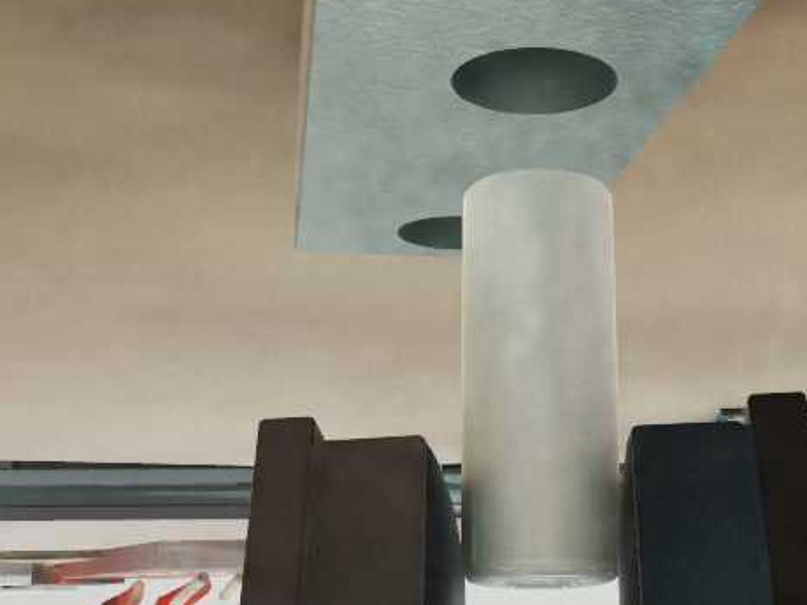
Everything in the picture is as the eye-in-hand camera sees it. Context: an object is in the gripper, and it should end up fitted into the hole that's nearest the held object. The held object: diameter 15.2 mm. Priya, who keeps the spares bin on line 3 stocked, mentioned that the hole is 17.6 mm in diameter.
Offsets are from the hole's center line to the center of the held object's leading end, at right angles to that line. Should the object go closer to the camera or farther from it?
Farther
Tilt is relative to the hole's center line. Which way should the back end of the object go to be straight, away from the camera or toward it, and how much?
Away from the camera, 5 degrees.
